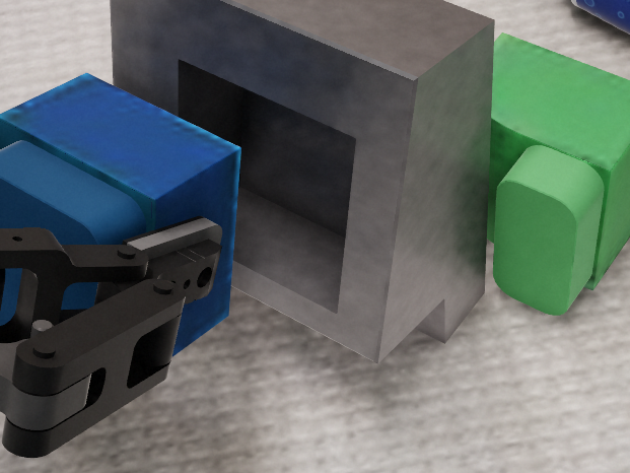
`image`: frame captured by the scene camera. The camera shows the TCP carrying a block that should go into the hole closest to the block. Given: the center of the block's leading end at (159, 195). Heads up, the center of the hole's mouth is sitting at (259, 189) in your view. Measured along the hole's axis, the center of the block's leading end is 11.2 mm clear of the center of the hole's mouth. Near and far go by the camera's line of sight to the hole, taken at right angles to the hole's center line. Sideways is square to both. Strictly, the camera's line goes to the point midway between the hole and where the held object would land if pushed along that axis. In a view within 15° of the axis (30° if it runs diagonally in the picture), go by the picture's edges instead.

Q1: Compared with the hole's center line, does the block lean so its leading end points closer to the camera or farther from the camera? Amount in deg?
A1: Farther, 2°
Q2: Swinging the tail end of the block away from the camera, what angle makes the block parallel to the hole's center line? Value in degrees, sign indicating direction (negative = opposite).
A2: 2
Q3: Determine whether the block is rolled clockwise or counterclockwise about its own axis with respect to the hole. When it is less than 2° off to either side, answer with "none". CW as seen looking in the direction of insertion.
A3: none
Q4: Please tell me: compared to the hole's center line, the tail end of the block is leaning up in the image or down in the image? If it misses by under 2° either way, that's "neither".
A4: Up
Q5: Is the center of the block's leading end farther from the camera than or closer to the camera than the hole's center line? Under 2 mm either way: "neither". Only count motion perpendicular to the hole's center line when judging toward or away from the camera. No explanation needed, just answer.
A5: Farther
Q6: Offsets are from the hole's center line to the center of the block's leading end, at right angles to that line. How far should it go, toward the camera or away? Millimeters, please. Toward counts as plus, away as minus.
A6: +28.4 mm
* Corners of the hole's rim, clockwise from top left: (178, 58), (356, 138), (337, 314), (178, 231)
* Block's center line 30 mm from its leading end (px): (92, 235)
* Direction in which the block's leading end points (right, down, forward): [0.60, -0.45, 0.66]
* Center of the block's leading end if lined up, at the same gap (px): (236, 205)
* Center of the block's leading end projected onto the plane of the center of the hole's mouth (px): (181, 180)
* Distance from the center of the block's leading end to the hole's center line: 32.8 mm
